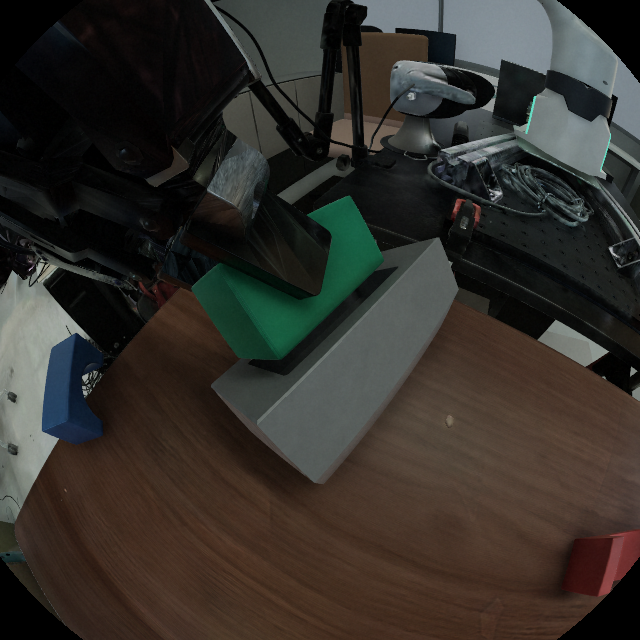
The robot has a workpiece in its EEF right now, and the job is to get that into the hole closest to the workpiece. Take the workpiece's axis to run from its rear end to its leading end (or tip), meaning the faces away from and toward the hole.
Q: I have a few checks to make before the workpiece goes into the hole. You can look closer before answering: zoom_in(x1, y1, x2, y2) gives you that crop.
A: zoom_in(140, 130, 440, 430)
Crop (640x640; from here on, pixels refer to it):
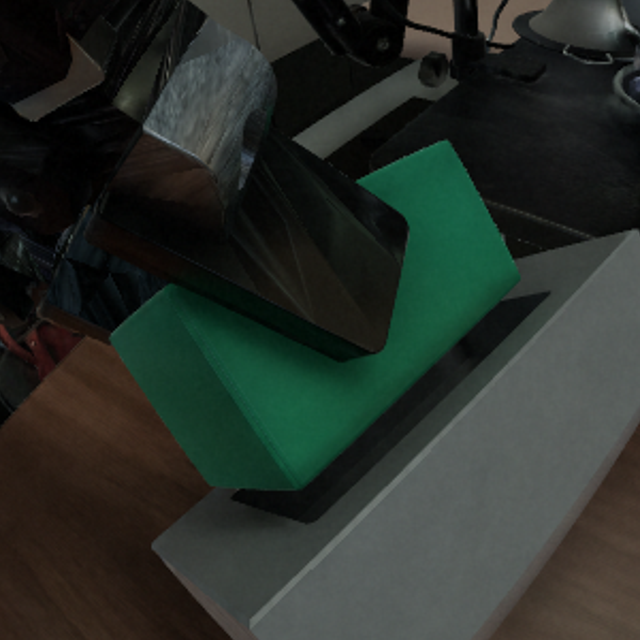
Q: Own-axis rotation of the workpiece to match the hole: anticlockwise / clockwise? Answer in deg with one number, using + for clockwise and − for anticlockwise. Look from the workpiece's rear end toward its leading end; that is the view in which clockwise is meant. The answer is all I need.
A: 6
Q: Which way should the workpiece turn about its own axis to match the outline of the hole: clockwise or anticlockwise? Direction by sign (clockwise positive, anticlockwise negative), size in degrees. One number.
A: 6
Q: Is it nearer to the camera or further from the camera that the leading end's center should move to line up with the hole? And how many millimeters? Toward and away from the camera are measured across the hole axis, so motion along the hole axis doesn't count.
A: 0.9 mm further
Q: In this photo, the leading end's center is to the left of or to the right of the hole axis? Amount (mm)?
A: 1.5 mm left
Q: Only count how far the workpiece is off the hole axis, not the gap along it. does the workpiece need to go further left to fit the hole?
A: no
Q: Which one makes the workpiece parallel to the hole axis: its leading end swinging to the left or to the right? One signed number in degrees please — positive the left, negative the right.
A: -1
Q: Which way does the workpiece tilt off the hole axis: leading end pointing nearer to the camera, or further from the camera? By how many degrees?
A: 1 degree nearer
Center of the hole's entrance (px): (397, 390)
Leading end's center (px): (377, 376)
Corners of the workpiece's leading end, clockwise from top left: (209, 489), (419, 310), (526, 278), (302, 495)
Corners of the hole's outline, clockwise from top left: (228, 498), (445, 312), (554, 289), (311, 526)
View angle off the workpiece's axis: 75 degrees
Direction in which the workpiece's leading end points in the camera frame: [0.48, 0.82, 0.31]
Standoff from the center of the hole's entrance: 4.2 mm
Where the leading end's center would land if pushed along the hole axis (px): (390, 396)
